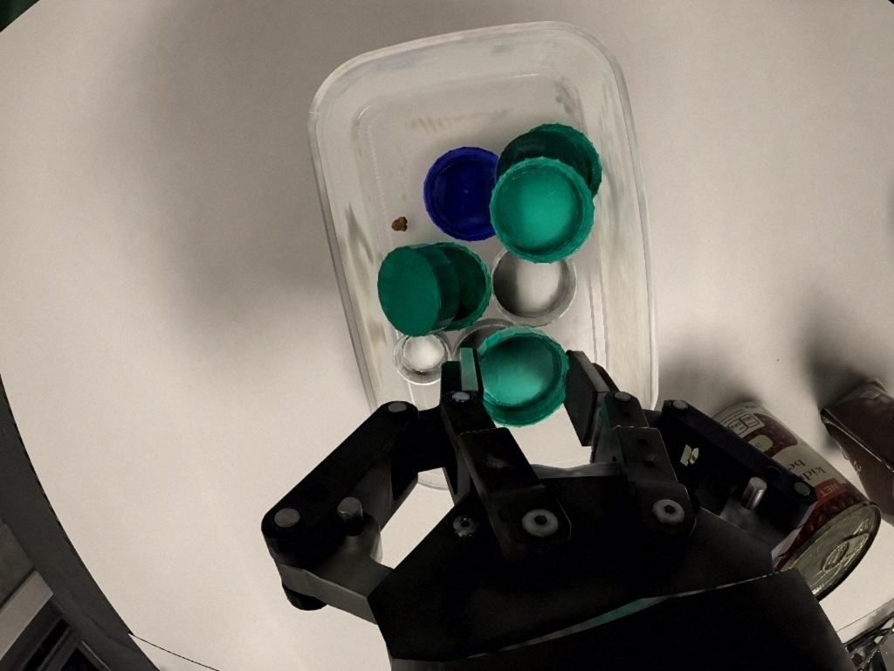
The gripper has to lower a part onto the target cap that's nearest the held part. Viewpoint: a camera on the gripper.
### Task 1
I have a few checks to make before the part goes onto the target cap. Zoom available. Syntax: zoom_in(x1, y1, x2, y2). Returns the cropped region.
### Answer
zoom_in(390, 240, 610, 460)
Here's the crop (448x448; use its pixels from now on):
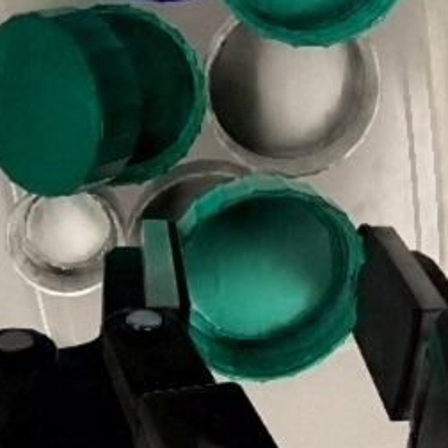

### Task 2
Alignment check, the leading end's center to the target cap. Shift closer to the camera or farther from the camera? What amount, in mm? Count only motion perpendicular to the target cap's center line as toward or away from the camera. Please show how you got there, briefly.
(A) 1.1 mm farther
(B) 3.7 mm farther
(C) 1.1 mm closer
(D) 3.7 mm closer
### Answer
Leading end at (259, 265), target cap at (210, 254)
Gap along the axis ≈ 20.6 mm
Pushed straight on, it lands at (249, 230)
Its miss has a component of 15.1 px closer to the camera
Scale that way ≈ 4.12 px/mm
Offset = 15.1 / 4.12 = 3.7 mm
=> B

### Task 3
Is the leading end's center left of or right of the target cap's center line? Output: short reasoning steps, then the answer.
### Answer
Leading end at (259, 265), target cap at (210, 254)
Gap along the axis ≈ 20.6 mm
Pushed straight on, it lands at (249, 230)
Its miss has a component of 43.1 px right
Scale that way ≈ 4.4 px/mm
Offset = 43.1 / 4.4 = 9.8 mm
=> Right

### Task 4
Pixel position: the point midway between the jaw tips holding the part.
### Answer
(260, 271)

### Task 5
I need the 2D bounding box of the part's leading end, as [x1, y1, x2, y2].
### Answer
[162, 172, 353, 350]

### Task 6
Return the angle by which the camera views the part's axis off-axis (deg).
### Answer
26

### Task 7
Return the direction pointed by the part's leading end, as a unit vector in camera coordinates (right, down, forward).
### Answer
[0.01, -0.34, 0.94]

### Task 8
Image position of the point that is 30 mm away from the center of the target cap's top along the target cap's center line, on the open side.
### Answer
(218, 311)

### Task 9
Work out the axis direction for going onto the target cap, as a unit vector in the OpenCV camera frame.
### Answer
[0.05, -0.30, 0.95]

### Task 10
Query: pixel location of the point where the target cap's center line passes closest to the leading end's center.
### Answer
(215, 291)
